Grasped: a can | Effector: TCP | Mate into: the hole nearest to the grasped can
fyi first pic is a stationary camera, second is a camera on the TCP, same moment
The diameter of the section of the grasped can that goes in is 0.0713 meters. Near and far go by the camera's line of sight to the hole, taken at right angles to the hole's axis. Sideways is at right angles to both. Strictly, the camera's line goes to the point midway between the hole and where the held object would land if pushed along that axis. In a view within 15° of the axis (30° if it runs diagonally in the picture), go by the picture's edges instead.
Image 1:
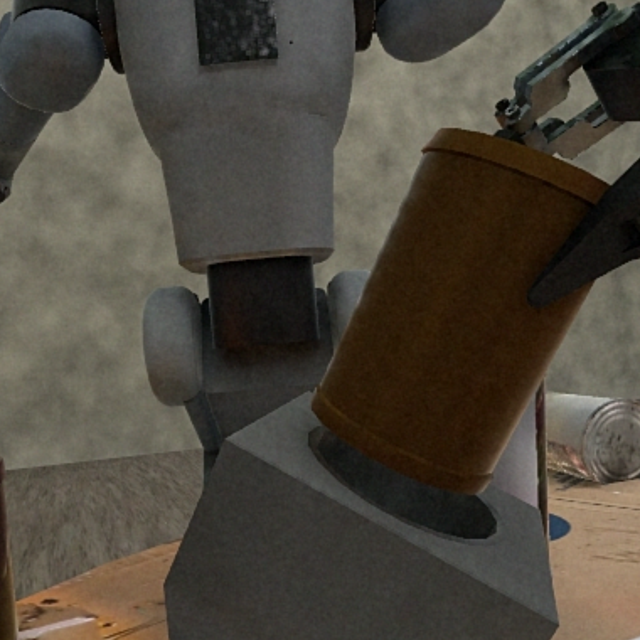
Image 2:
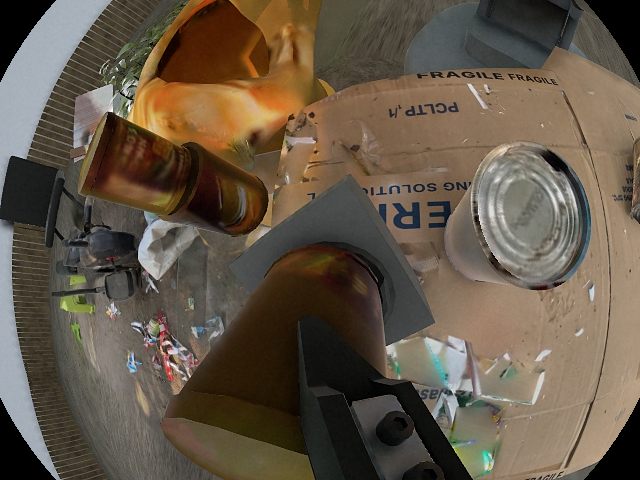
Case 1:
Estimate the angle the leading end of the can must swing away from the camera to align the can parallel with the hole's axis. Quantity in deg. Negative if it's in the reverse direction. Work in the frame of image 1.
1
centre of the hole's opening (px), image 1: (405, 478)
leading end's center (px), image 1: (395, 443)
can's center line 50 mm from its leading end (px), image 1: (455, 322)
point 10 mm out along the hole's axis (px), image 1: (417, 456)
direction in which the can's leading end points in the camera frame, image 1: [-0.38, 0.89, 0.24]
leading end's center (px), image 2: (322, 298)
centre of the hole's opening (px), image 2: (333, 299)
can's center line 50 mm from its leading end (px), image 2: (305, 357)
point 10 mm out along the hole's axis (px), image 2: (331, 307)
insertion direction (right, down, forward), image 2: [0.16, -0.33, 0.93]
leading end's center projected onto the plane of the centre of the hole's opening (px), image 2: (324, 289)
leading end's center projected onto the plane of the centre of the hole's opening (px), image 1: (383, 467)

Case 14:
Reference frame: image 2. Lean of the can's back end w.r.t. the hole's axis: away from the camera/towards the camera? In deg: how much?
towards, 1 deg

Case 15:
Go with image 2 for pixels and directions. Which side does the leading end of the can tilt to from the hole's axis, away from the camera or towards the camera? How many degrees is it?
away, 1 deg

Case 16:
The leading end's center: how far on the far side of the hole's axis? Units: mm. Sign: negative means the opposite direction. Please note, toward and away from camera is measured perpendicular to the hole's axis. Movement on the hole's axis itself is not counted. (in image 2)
-6

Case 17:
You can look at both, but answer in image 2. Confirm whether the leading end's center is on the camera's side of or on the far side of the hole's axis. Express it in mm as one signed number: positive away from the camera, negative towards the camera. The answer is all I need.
-6
